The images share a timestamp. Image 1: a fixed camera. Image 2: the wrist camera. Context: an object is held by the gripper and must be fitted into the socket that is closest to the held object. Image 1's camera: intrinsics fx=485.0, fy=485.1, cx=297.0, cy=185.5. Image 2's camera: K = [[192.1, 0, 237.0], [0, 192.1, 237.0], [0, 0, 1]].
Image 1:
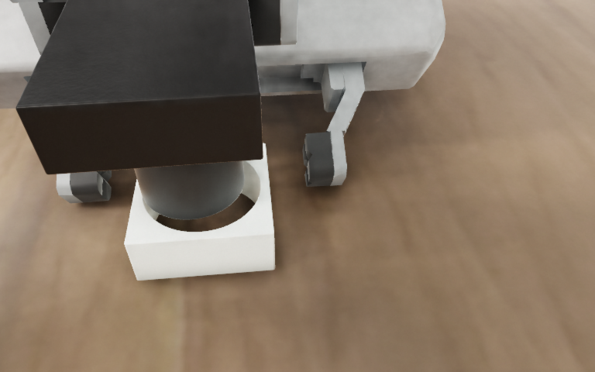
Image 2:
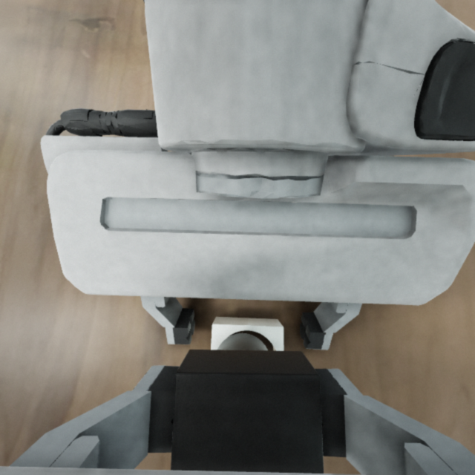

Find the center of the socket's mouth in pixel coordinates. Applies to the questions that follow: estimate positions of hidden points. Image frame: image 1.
(202, 187)
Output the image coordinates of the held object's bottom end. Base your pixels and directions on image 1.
(193, 182)
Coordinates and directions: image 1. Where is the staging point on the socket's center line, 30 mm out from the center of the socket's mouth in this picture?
(190, 117)
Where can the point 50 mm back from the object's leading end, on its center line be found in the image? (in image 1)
(170, 54)
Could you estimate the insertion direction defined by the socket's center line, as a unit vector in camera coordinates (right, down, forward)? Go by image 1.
[-0.01, 0.73, 0.69]
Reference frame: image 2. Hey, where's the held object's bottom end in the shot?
(242, 362)
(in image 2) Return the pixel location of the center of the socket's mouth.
(246, 364)
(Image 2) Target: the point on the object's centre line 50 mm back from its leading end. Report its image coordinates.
(244, 430)
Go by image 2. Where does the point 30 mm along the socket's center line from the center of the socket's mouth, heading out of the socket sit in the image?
(249, 395)
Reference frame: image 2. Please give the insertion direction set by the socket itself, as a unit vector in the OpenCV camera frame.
[0.01, 0.15, 0.99]
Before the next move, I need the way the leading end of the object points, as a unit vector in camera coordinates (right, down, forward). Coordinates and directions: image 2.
[0.01, 0.14, 0.99]
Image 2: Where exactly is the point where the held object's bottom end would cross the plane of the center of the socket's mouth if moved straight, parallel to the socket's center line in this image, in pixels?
(242, 361)
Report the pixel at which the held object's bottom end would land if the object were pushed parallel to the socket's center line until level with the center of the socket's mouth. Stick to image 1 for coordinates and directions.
(194, 185)
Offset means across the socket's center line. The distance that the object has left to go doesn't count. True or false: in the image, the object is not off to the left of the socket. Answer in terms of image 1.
False
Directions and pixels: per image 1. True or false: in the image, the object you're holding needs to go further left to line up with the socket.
False
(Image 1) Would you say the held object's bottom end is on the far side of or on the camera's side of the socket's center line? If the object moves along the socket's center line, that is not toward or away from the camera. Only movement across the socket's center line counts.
far side
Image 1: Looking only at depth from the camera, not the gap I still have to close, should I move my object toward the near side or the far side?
Toward the near side.
